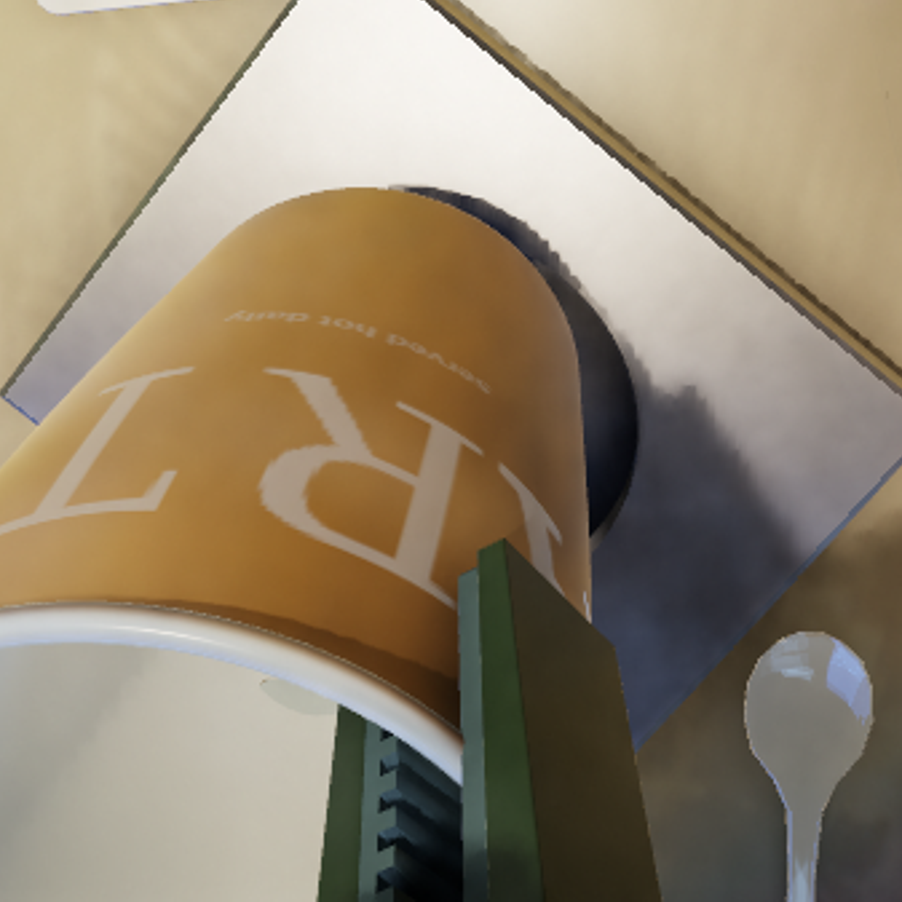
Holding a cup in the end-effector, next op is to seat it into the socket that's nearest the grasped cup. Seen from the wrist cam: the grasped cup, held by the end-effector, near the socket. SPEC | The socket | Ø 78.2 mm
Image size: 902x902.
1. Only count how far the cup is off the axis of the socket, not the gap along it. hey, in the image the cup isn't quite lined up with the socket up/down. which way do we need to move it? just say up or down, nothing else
down

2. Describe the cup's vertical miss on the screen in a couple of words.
Too far up

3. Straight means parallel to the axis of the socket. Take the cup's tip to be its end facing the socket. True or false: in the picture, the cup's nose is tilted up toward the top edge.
True

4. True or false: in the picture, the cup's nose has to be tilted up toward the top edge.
False

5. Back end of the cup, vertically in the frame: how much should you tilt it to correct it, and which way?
16°, up

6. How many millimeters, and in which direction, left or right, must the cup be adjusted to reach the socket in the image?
9.7 mm, right
